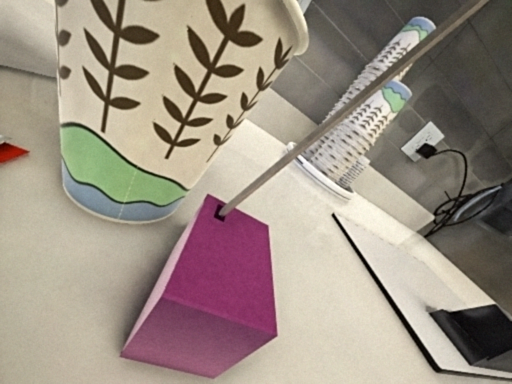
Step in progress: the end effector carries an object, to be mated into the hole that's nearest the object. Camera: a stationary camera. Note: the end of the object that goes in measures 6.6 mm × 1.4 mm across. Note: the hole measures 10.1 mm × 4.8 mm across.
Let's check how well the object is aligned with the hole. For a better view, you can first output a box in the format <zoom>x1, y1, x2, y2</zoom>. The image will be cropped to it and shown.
<zoom>160, 130, 280, 250</zoom>
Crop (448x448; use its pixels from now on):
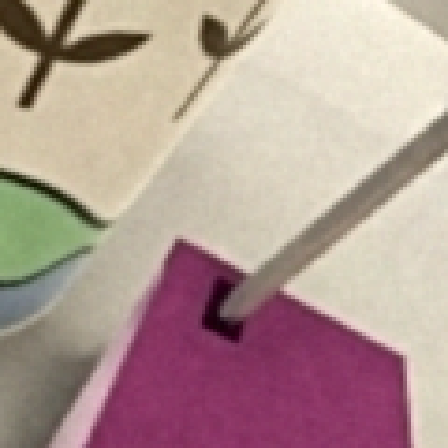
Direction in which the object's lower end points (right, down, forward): [-0.74, 0.60, 0.32]
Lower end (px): [224, 314]
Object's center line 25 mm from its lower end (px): [394, 174]
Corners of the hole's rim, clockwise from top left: [216, 274], [251, 292], [238, 345], [199, 325]
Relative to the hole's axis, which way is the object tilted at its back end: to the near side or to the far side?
Far side
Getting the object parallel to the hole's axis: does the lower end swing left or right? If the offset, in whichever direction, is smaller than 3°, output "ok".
Right
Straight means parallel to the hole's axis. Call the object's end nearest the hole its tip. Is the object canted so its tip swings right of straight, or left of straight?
Left
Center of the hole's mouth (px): [226, 308]
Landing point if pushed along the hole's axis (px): [219, 322]
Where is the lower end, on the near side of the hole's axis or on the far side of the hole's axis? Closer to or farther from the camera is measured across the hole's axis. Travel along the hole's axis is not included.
Near side
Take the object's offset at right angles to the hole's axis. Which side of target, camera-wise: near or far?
Near.
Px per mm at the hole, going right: 8.7
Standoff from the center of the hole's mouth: 1.3 mm
